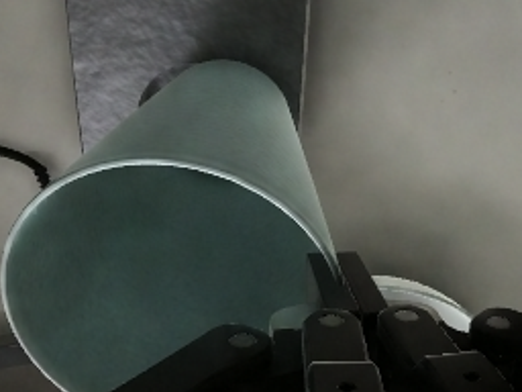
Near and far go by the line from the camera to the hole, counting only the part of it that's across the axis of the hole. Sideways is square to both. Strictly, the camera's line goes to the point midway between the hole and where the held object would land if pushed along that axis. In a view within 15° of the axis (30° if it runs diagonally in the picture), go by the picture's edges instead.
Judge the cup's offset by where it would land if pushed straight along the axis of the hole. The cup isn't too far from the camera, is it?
No, it isn't.
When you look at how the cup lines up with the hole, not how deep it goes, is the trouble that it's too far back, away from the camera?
No
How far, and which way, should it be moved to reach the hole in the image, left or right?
7.8 mm left
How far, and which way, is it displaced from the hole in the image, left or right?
7.8 mm right
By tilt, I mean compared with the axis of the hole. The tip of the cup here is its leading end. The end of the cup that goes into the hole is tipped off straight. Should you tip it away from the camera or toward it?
toward
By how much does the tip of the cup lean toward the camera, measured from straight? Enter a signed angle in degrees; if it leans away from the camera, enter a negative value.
-7°
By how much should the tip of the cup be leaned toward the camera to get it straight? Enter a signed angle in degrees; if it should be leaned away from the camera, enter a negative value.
7°
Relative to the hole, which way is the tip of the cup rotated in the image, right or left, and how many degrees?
Left, 3 degrees
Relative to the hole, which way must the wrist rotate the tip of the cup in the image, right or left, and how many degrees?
Right, 3 degrees
